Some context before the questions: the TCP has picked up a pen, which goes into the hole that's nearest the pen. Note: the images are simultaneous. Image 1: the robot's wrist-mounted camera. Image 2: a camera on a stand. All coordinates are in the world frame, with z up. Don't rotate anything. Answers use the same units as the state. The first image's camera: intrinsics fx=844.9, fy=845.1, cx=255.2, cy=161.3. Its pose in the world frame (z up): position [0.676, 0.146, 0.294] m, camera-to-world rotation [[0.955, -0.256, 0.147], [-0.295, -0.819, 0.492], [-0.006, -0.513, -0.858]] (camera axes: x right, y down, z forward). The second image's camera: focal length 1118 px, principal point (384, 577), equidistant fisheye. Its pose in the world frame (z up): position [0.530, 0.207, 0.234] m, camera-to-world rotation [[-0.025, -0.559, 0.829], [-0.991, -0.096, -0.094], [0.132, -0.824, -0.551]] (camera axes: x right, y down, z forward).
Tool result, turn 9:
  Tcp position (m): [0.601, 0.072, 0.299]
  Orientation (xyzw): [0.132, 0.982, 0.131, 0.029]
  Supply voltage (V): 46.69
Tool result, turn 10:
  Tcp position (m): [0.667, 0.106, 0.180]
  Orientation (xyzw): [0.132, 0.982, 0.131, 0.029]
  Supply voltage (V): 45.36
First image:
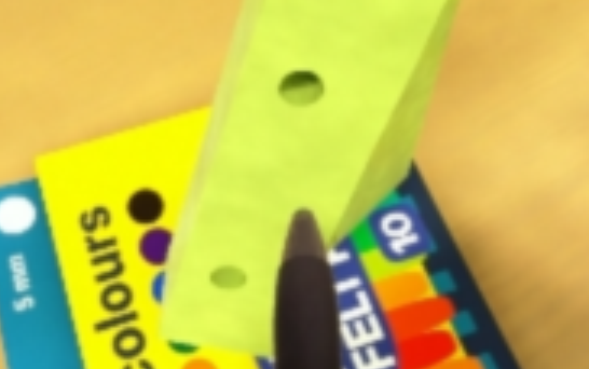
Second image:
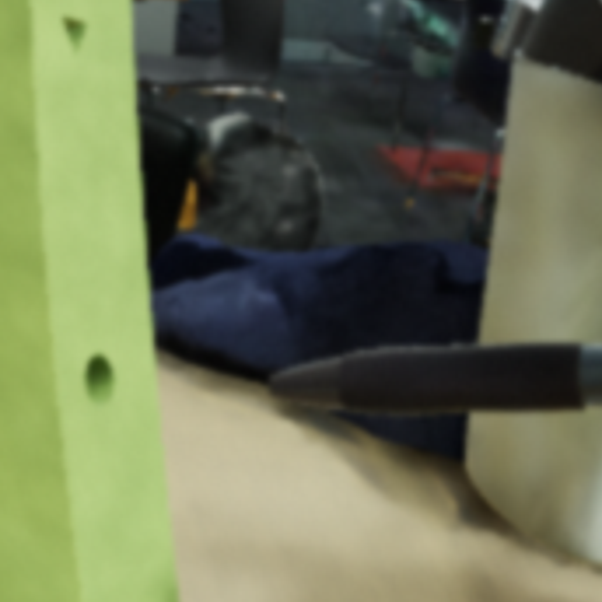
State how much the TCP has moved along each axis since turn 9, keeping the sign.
[0.066, 0.034, -0.119]
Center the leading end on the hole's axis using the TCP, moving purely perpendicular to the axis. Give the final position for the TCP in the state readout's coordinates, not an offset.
[0.667, 0.107, 0.183]
